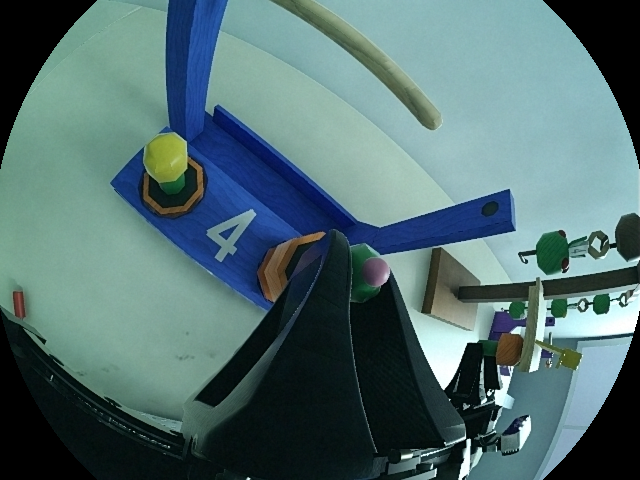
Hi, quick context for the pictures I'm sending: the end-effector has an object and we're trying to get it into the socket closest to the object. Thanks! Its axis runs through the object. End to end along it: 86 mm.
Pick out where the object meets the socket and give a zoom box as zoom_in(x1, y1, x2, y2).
zoom_in(160, 120, 410, 370)
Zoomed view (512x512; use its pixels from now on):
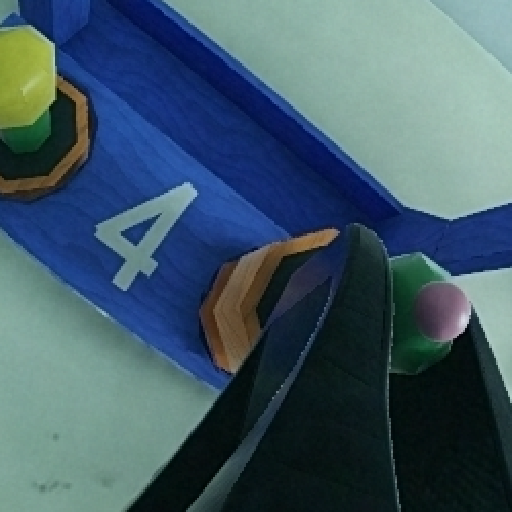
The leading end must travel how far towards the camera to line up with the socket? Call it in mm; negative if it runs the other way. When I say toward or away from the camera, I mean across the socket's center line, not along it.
-3
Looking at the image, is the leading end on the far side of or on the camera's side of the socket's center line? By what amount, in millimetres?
3 mm to the camera's side
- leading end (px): [264, 319]
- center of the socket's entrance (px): [269, 320]
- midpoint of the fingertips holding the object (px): [387, 293]
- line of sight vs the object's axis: 20°
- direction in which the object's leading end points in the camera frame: [-0.47, 0.16, 0.87]
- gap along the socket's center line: 3 mm
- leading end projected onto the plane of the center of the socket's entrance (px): [261, 319]
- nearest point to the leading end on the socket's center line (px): [273, 320]
